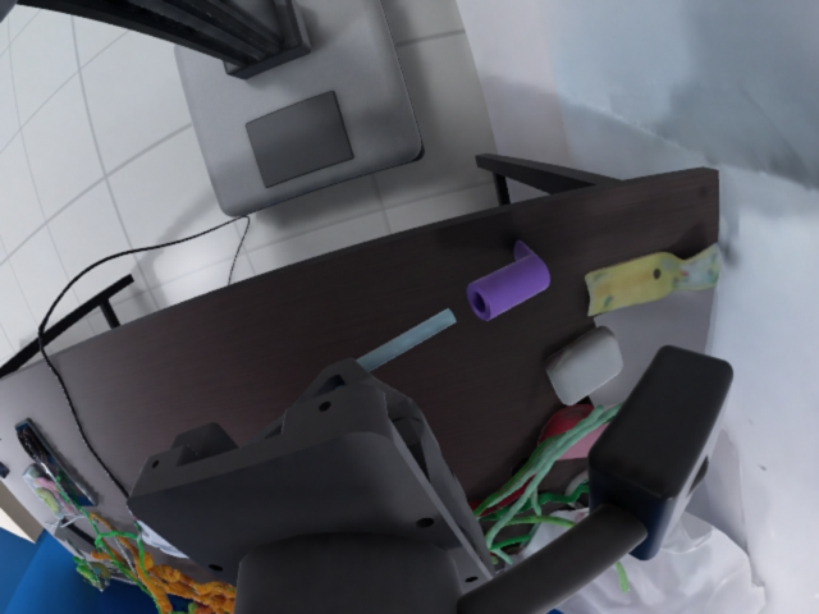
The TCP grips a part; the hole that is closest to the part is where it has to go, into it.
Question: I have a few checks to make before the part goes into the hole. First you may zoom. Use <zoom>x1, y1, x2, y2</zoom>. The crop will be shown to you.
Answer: <zoom>400, 250, 530, 380</zoom>
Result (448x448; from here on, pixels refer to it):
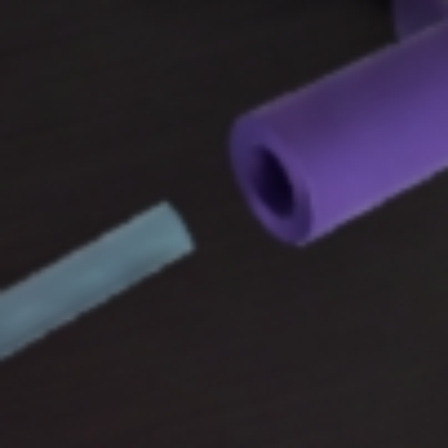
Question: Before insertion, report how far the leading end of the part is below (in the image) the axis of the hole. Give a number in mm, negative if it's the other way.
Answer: -0.2
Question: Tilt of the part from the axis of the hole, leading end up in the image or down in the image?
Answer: Up
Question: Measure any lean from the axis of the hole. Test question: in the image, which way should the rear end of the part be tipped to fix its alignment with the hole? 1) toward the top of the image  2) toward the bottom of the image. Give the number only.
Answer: 1
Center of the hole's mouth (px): (270, 181)
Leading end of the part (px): (176, 226)
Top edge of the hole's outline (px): (251, 144)
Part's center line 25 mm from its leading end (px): (19, 315)
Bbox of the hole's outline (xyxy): [245, 143, 294, 219]
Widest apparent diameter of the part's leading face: 55 px
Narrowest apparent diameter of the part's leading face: 15 px
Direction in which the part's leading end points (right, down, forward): [0.86, -0.48, 0.19]
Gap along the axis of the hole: 15.7 mm
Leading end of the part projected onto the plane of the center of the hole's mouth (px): (268, 180)
